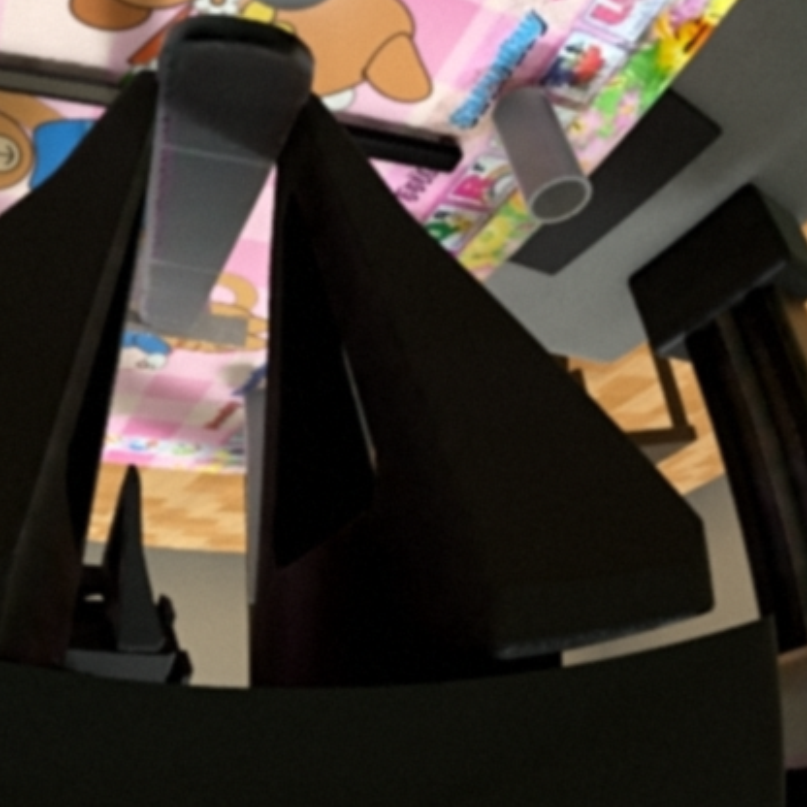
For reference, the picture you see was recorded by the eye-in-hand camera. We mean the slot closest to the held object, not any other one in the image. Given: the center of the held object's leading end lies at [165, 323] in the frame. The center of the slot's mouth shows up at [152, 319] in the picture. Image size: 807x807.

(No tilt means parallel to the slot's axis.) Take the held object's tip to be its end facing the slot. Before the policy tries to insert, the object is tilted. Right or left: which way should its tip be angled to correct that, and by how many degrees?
Left, 9 degrees

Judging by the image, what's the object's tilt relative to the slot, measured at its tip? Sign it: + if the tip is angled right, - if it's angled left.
9°

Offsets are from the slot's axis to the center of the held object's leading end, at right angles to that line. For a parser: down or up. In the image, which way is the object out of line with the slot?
down

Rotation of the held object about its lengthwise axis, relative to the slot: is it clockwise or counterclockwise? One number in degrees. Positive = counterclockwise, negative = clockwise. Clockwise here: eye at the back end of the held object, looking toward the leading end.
-4

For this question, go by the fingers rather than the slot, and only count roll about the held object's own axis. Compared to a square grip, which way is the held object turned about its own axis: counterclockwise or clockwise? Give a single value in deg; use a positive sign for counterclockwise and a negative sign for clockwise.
-5

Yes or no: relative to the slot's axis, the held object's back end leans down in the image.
No
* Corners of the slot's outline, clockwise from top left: [126, 309], [180, 318], [178, 329], [124, 321]
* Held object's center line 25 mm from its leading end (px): [169, 309]
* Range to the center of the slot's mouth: 25.4 cm
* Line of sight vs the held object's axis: 11 deg

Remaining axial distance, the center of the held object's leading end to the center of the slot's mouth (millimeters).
Hard to tell when looking along the axis: probably 0 to 16 mm. A look from the side would settle it.
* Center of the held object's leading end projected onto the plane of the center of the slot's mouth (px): [164, 323]
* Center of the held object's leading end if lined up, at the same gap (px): [153, 319]
